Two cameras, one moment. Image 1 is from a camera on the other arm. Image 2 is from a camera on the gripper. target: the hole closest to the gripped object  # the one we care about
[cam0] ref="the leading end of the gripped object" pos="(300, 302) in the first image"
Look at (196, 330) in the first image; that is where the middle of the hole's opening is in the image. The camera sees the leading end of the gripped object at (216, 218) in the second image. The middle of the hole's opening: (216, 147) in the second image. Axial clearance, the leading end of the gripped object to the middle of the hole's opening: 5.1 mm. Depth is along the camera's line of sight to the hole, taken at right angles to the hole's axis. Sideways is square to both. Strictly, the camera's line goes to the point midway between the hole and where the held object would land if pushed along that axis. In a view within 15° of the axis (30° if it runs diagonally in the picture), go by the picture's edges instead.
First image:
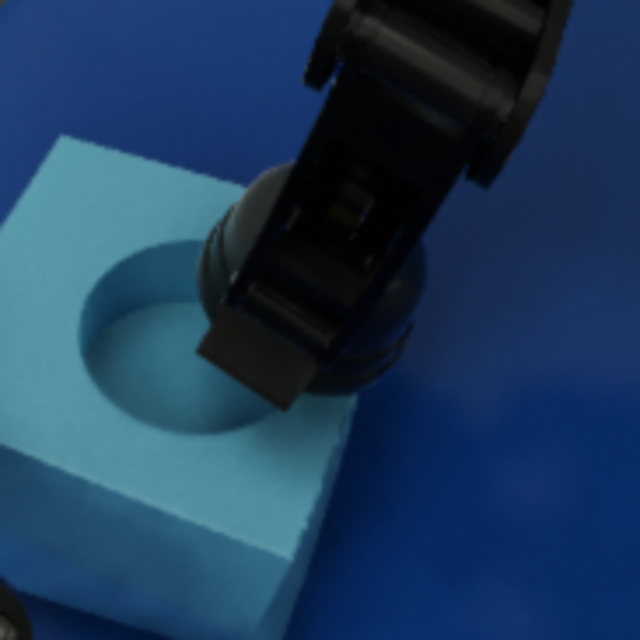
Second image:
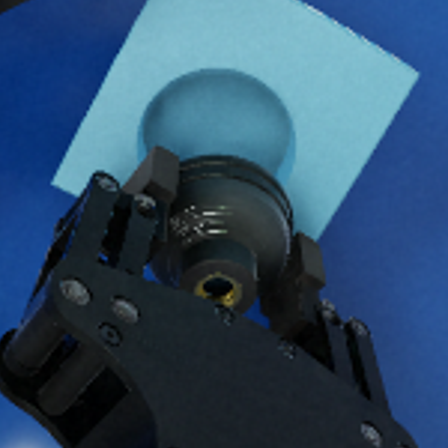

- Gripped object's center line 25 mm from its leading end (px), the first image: (360, 199)
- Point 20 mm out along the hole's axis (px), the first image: (210, 255)
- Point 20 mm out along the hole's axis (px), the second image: (215, 167)
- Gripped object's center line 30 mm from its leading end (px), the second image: (217, 289)
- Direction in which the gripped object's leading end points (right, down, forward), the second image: [-0.06, -0.52, 0.85]
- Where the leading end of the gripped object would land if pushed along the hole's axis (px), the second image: (216, 212)
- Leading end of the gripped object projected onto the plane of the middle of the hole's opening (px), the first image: (295, 320)
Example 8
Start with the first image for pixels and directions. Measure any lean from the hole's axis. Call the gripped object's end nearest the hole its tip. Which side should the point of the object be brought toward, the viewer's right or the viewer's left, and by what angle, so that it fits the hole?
The viewer's right, 14°
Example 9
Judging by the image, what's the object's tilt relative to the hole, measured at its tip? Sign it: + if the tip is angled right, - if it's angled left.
-14°
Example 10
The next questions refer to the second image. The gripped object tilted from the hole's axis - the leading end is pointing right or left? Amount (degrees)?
Left, 1°
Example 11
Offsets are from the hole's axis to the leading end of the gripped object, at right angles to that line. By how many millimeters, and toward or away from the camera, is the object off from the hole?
18.6 mm away from the camera.
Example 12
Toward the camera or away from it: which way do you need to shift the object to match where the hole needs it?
Toward
